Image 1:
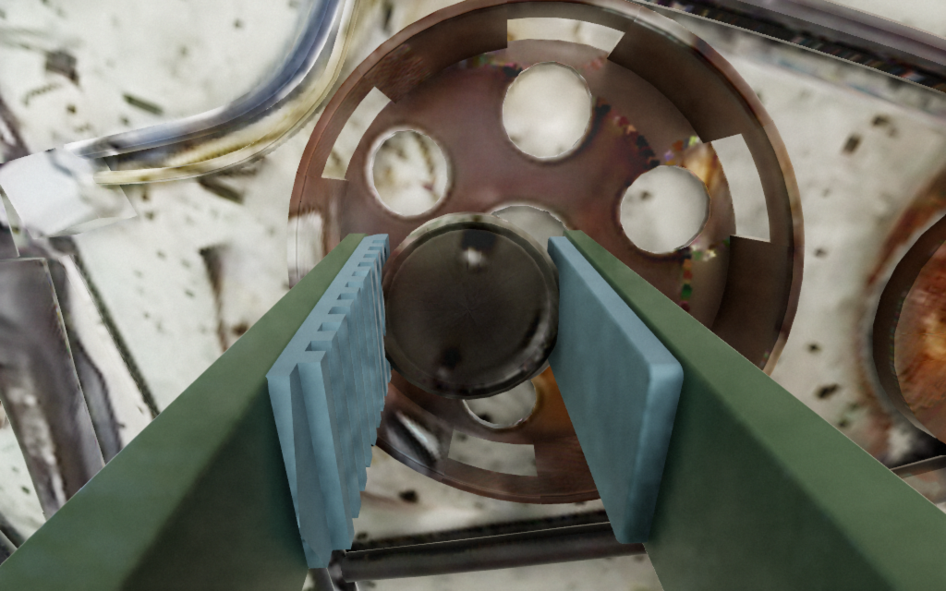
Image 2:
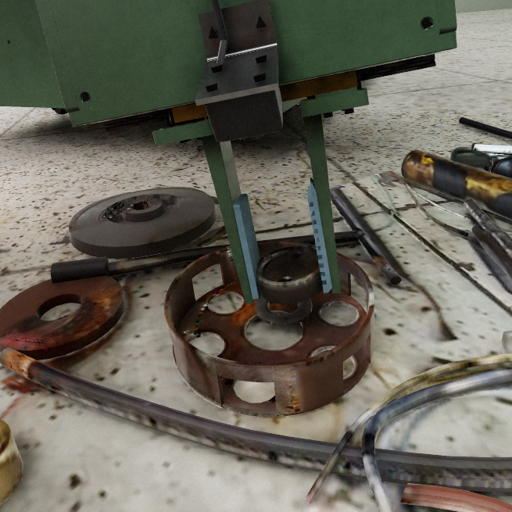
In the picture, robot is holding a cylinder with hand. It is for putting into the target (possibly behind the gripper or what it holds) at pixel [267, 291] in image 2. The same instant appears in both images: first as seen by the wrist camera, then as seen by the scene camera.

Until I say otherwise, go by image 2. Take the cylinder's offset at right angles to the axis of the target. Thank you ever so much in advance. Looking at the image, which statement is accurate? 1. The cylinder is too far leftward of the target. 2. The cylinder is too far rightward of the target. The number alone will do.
2
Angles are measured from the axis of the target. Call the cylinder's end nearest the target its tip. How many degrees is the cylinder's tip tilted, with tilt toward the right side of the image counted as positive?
8°
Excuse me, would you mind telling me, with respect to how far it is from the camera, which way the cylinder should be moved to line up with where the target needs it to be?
Nearer the camera
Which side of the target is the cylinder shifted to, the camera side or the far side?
The far side, 1.9 mm.
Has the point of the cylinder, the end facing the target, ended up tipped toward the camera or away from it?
Toward the camera
